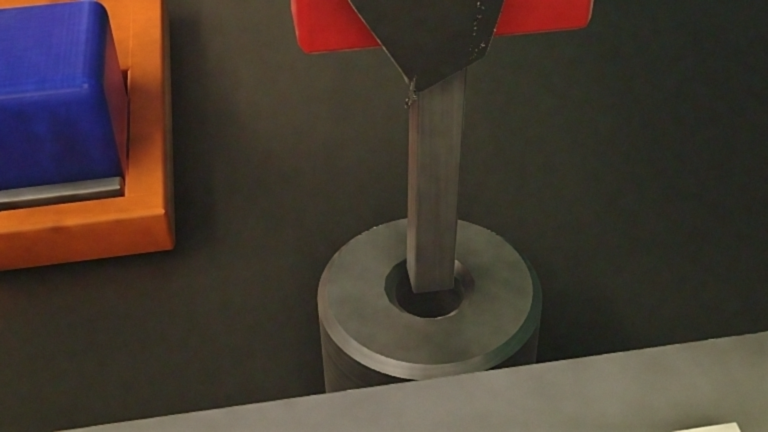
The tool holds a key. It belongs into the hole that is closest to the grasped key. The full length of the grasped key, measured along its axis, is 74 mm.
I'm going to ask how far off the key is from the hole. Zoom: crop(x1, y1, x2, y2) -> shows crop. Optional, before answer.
crop(330, 160, 520, 350)
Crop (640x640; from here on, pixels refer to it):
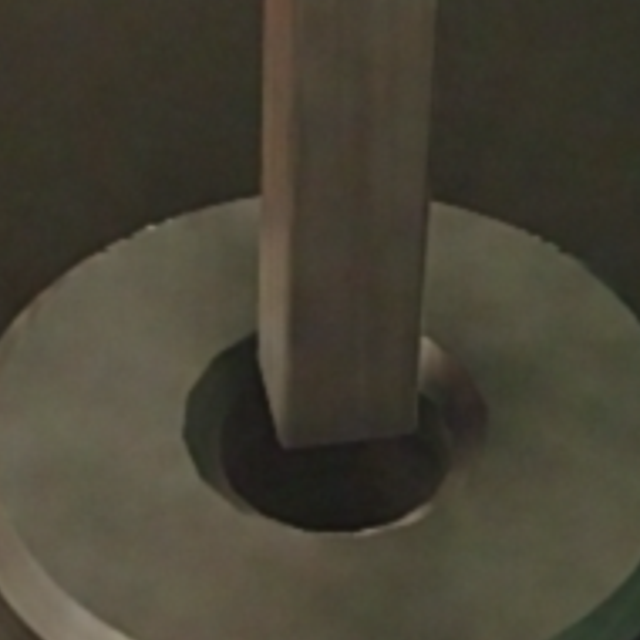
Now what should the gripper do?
It's lined up and straight, so guide it straight in.
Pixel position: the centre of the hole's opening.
[335, 422]
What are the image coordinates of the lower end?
[336, 398]
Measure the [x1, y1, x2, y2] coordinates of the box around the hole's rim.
[194, 324, 476, 527]
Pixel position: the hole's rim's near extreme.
[334, 528]
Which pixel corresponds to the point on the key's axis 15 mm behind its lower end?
[343, 209]
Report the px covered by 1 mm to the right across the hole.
17.3
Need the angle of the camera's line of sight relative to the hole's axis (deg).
44
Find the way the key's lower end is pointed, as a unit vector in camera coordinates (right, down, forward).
[0.00, 0.73, 0.68]
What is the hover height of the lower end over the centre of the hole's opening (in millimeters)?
1.2
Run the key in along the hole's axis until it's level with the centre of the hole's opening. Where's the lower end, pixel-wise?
[336, 413]
